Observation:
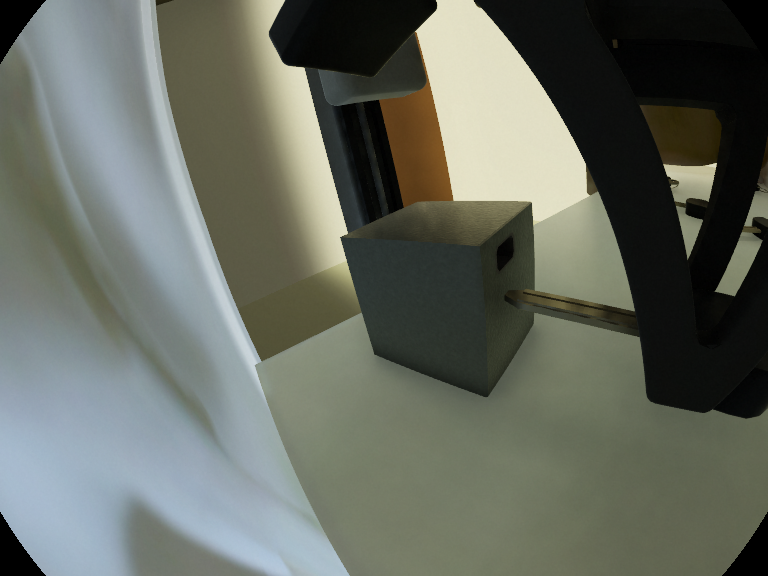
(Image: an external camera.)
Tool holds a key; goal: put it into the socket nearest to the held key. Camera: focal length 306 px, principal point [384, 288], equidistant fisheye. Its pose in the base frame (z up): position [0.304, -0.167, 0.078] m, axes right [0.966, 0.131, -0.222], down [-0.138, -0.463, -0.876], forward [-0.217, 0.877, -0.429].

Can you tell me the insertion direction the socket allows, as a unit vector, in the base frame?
[-0.82, 0.57, 0.00]

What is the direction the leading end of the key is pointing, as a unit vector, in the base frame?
[-0.82, 0.56, 0.04]

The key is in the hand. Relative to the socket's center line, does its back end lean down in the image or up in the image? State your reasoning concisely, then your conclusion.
Leading end at [506, 295]
30 mm back along its center line: [621, 320]
If it were straight, that would be at [622, 316]
The difference has a component of 4.2 px down in the image
At about 4.5 px/mm, that's 4.2 / 4.5 = 0.9 mm
Its back end leans asin(0.9 / 30) = 2° that way, so its leading end points up in the image
Answer: Down

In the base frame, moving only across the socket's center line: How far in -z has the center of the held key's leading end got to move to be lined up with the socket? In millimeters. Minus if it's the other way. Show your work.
Move down in the image ≈ -10.8 mm, along [-0.27, -0.39, -0.88]
Move away from the camera ≈ 0.2 mm, along [0.50, 0.73, -0.47]
z: -10.8 × -0.88 + 0.2 × -0.47 = 9.4 mm
Answer: -9.4

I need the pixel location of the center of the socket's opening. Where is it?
[505, 252]

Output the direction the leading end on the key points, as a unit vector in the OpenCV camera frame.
[-0.73, -0.18, 0.66]

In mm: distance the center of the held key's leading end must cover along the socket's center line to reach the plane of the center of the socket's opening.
1.8 mm

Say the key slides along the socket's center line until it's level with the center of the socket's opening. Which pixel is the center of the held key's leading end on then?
[500, 294]
